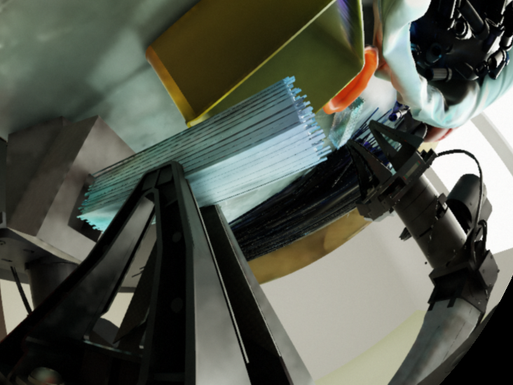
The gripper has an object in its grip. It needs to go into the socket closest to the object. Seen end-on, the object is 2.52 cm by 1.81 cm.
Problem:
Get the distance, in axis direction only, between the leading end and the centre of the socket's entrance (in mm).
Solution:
4.1 mm

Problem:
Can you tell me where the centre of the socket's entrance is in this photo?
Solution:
(92, 208)

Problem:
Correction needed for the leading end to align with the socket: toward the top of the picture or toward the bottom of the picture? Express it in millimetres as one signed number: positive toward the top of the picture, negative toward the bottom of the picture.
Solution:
-2.0

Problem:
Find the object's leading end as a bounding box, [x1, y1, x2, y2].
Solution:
[75, 174, 113, 235]

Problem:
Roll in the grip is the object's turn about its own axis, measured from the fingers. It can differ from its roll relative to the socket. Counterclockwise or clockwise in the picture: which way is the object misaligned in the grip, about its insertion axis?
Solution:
clockwise

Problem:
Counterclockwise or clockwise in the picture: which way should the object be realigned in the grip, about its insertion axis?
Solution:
counterclockwise

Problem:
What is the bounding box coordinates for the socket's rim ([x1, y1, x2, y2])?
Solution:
[64, 172, 116, 243]

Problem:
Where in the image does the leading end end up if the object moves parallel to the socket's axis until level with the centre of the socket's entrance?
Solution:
(91, 204)

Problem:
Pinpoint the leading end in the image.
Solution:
(96, 204)

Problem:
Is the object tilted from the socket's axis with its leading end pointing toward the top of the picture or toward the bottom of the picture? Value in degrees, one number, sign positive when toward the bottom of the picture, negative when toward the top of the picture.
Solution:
14.0
